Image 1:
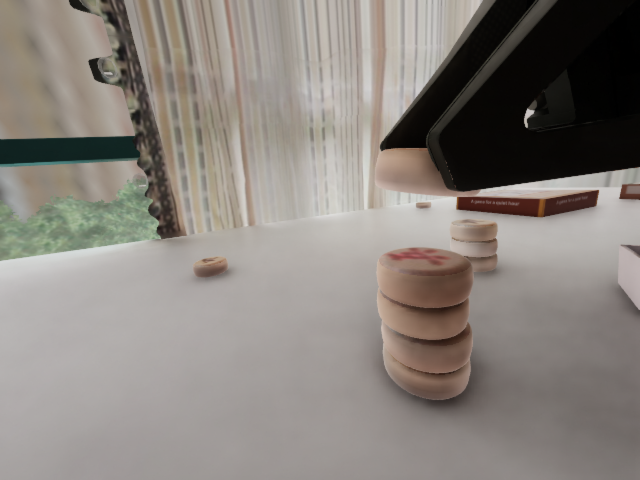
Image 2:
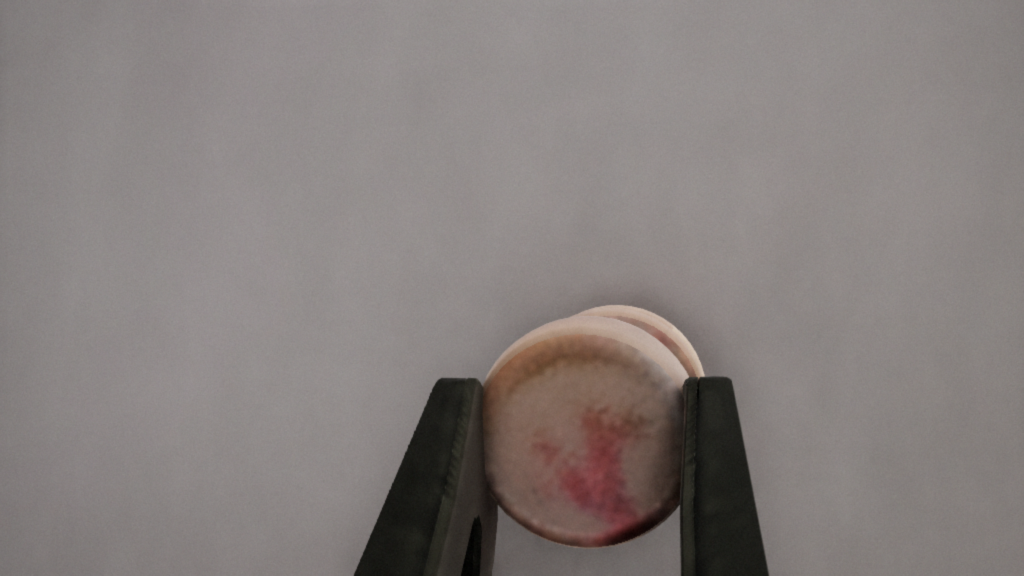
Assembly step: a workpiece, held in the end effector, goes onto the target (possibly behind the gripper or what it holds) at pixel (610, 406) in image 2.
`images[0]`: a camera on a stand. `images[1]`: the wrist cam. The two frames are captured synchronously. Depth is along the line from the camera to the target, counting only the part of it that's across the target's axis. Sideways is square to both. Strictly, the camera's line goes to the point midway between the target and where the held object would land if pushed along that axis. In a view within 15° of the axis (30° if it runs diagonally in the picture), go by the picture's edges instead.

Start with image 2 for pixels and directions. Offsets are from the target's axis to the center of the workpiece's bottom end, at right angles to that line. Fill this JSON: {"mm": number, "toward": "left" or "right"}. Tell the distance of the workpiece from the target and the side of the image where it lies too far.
{"mm": 1.9, "toward": "left"}

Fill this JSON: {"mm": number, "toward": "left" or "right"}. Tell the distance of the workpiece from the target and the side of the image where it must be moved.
{"mm": 1.9, "toward": "right"}

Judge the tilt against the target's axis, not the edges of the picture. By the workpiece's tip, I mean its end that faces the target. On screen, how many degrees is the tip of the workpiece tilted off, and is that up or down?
9°, up

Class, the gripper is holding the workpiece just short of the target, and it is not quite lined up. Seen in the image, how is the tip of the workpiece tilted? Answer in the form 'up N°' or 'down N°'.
up 9°

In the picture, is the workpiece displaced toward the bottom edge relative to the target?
No

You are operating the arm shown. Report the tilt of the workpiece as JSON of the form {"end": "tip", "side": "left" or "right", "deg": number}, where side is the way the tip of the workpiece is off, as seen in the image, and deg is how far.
{"end": "tip", "side": "right", "deg": 4}

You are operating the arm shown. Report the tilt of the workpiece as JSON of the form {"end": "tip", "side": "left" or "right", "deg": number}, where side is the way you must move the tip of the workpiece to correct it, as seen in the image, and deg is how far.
{"end": "tip", "side": "left", "deg": 4}
